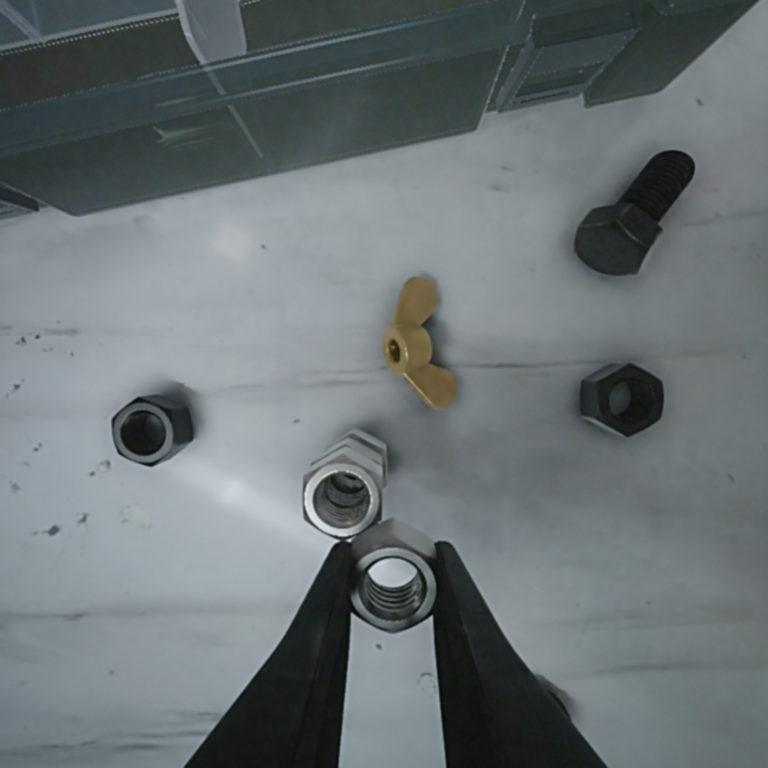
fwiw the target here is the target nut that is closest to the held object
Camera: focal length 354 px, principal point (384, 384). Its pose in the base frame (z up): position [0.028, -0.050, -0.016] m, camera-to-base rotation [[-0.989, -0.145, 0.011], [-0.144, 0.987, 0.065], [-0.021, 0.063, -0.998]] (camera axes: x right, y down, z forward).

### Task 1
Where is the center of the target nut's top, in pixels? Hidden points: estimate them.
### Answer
(341, 499)
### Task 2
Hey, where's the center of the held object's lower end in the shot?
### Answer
(392, 560)
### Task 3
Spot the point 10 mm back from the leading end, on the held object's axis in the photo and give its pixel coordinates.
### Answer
(392, 583)
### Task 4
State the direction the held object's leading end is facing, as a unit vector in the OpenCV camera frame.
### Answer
[0.03, -0.10, 1.00]
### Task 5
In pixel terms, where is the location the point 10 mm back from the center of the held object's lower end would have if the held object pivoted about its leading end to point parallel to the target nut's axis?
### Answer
(392, 582)
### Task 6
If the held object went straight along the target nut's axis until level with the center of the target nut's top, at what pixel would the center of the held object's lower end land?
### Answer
(392, 552)
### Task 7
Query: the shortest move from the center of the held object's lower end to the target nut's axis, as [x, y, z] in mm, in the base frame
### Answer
[17.2, -13.4, 0.0]
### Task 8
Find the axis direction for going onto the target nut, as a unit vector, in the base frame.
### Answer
[0.00, 0.00, -1.00]
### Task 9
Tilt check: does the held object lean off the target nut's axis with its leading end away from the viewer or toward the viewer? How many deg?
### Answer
toward, 2°
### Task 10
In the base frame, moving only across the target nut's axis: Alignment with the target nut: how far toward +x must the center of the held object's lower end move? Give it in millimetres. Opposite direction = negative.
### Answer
17
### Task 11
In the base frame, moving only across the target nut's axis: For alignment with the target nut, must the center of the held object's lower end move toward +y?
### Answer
no
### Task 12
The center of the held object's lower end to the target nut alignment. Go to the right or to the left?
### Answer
left
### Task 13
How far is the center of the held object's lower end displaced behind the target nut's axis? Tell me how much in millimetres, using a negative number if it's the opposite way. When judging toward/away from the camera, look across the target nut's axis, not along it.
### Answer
13
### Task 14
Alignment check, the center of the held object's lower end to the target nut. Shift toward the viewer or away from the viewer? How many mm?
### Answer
toward, 13 mm
